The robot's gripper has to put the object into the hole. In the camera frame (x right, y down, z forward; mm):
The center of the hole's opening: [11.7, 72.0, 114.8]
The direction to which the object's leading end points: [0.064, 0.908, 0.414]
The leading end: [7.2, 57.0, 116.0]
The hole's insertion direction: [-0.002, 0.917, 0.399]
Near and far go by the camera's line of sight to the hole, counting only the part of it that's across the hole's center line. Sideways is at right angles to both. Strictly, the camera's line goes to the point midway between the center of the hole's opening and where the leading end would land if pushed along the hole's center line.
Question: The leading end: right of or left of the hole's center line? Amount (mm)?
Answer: Left, 5.4 mm

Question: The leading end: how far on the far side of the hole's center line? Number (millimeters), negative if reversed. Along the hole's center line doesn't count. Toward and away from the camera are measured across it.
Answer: 6.5

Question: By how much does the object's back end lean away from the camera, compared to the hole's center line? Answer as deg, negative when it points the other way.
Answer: -1

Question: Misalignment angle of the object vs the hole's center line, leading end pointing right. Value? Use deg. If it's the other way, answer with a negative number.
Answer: 4
